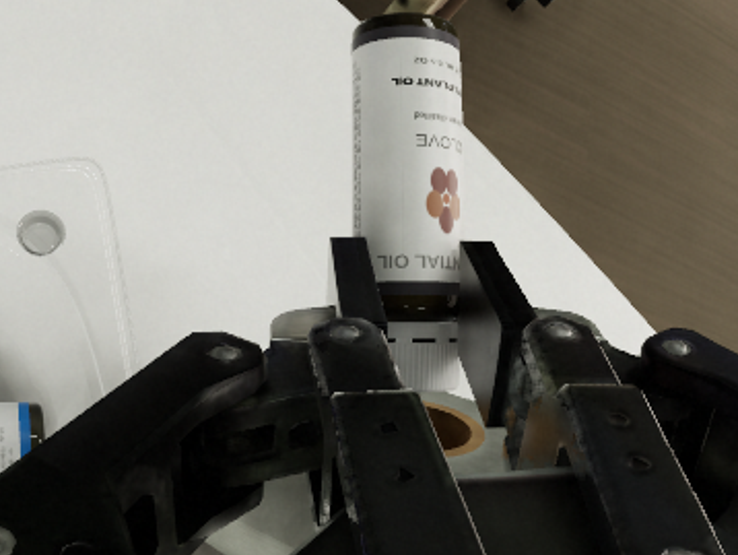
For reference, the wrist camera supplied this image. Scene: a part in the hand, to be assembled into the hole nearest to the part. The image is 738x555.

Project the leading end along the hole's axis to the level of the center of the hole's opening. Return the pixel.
(401, 433)

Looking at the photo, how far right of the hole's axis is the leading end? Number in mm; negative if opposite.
-3.0

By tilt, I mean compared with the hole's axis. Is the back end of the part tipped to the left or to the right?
left

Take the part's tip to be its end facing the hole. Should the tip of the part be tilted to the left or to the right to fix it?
The tip should be tilted to the left.

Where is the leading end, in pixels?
(407, 389)

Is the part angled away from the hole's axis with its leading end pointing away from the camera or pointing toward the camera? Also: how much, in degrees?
18° toward

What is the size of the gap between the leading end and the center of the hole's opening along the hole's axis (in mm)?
10.1

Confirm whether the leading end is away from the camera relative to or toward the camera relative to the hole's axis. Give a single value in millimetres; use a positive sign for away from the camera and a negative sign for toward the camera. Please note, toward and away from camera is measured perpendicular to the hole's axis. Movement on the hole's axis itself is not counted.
-4.9

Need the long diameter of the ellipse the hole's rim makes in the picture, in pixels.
112

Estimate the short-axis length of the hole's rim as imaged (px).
45

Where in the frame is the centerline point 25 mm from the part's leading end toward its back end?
(408, 269)

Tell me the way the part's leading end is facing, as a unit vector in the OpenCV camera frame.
[-0.01, 0.99, -0.14]

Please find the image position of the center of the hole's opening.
(416, 426)
